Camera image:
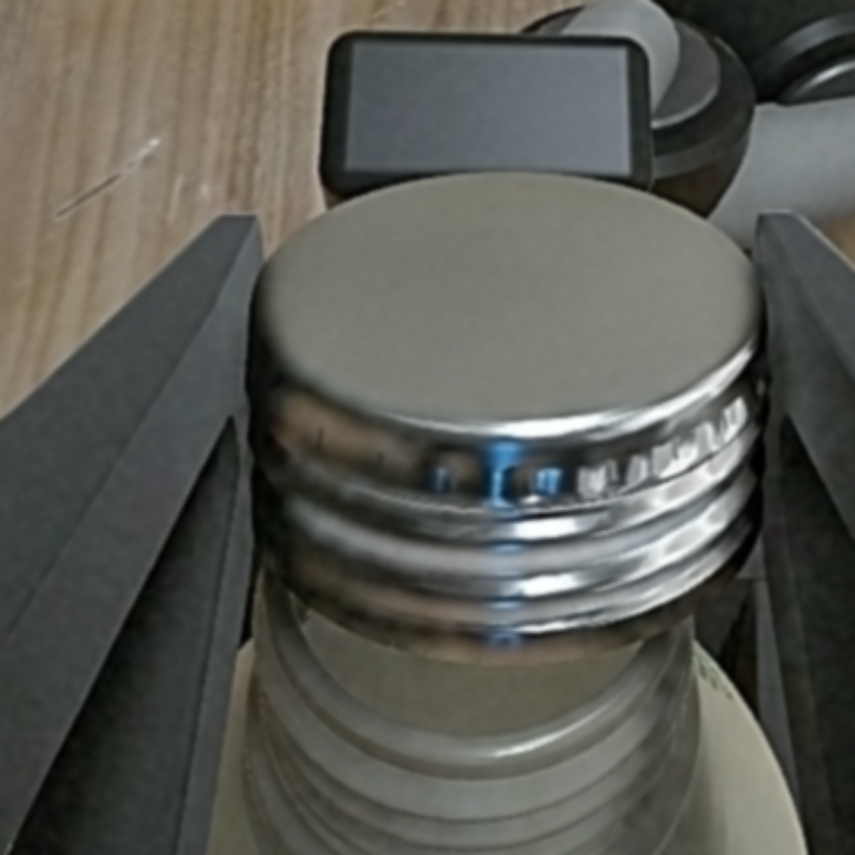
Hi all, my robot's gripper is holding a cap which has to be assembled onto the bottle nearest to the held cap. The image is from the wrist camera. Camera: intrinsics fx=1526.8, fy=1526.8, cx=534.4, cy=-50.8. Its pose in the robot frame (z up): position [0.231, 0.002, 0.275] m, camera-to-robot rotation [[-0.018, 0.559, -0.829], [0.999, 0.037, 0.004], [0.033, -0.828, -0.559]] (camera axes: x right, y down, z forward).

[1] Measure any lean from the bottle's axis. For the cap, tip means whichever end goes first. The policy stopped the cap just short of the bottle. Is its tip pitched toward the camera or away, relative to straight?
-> Its tip is pitched toward the camera.
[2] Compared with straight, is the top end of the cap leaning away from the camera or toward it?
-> Away
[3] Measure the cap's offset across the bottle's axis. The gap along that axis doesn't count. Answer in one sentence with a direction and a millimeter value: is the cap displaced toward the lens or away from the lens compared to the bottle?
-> It is displaced 1 mm away from the lens.
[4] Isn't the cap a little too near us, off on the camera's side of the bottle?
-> No
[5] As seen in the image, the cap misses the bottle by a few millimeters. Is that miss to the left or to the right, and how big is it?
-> To the right, 2 mm
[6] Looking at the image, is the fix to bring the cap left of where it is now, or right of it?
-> The fix is to bring it left.
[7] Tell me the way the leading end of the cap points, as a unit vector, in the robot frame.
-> [0.29, 0.03, -0.96]
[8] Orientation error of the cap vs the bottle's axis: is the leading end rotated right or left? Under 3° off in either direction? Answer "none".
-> none
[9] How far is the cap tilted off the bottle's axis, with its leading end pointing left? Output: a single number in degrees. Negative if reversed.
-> -1.3
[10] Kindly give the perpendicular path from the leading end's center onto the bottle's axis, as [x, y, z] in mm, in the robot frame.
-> [1.1, -2.2, 0.0]
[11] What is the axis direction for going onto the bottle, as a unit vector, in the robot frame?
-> [0.00, 0.00, -1.00]
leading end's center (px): (507, 476)
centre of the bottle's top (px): (476, 548)
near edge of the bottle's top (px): (469, 763)
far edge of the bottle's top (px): (483, 378)
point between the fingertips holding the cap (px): (508, 275)
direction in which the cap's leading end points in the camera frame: [-0.01, 0.96, 0.29]
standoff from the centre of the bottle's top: 7 mm
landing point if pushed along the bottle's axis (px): (505, 537)
